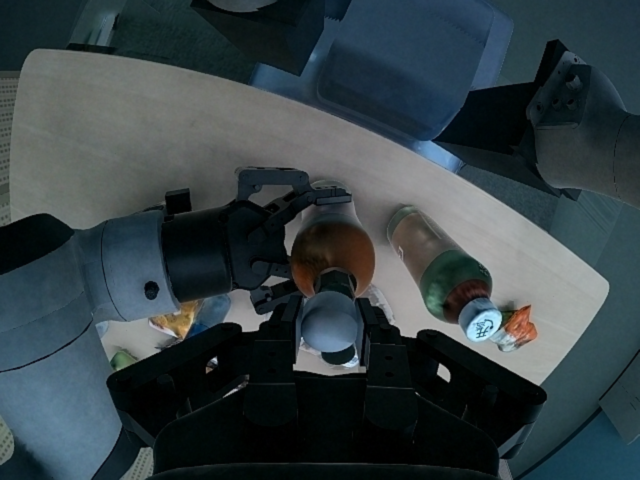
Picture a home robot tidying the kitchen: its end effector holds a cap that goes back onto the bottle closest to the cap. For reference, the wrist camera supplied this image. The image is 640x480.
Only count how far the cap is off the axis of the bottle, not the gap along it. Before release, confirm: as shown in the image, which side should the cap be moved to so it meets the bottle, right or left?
Right
